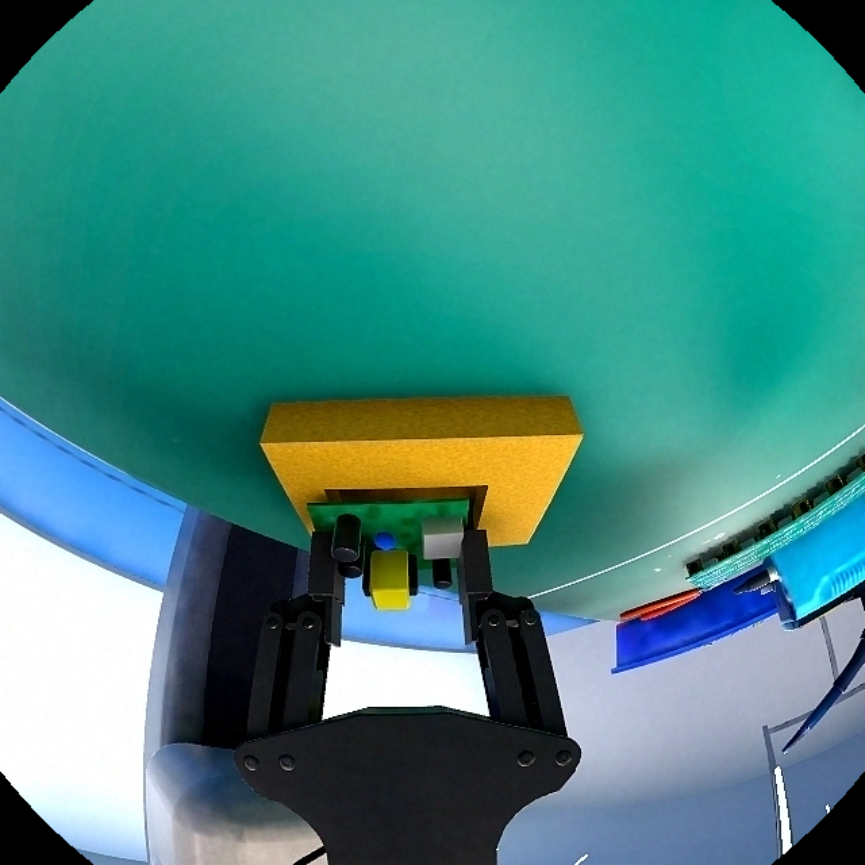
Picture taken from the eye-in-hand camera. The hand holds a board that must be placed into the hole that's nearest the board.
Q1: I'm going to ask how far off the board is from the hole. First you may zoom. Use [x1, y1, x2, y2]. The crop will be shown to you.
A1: [180, 340, 540, 700]
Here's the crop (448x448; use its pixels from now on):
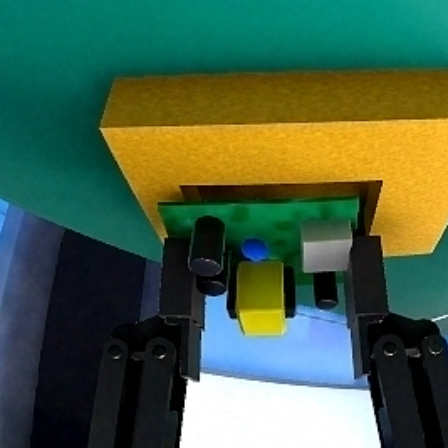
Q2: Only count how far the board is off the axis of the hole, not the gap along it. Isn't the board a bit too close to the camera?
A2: No
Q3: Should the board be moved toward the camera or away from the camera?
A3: toward the camera
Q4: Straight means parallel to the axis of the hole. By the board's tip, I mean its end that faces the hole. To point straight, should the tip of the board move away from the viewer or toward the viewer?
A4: toward
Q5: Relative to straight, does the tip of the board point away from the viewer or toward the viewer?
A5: away
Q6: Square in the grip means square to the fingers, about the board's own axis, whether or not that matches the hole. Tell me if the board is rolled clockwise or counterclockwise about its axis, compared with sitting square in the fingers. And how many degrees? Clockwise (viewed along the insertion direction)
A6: counterclockwise, 2°
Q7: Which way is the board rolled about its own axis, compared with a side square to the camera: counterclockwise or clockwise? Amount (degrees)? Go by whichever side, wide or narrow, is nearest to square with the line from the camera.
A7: counterclockwise, 5°
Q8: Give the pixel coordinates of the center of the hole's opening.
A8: (283, 220)
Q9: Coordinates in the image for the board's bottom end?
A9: (262, 246)
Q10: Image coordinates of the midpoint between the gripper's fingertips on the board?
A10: (273, 256)
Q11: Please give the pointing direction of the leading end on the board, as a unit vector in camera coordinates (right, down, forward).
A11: [-0.06, -0.60, 0.80]
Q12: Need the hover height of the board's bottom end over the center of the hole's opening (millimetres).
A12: 7.0 mm
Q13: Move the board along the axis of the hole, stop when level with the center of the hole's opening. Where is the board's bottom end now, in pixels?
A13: (262, 222)
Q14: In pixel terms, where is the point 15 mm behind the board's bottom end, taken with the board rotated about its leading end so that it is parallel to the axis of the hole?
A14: (262, 300)
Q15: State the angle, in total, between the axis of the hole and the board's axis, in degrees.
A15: 13°
